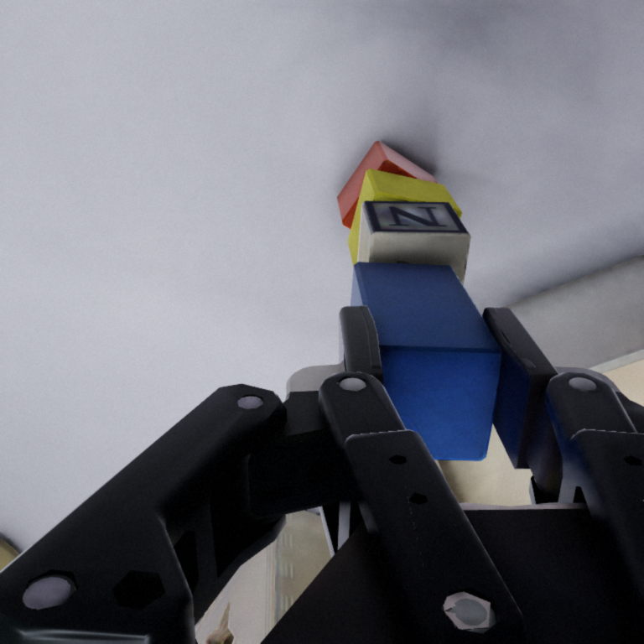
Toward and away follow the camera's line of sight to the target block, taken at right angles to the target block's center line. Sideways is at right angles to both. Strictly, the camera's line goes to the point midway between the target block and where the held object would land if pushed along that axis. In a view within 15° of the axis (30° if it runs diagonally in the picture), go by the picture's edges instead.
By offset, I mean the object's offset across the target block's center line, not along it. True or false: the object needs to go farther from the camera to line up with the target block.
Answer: False

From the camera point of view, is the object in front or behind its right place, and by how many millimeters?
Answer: Behind, 5 mm

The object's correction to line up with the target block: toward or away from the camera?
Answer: Toward

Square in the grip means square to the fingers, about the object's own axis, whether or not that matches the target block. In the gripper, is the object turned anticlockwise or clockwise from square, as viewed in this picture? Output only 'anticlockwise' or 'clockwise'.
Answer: clockwise

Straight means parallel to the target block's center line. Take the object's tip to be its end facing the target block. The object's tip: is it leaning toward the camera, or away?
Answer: away

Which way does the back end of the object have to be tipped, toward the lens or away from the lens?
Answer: Away from the lens

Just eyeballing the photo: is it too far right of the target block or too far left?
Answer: It's too far left.

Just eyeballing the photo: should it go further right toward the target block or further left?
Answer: It should go further right.
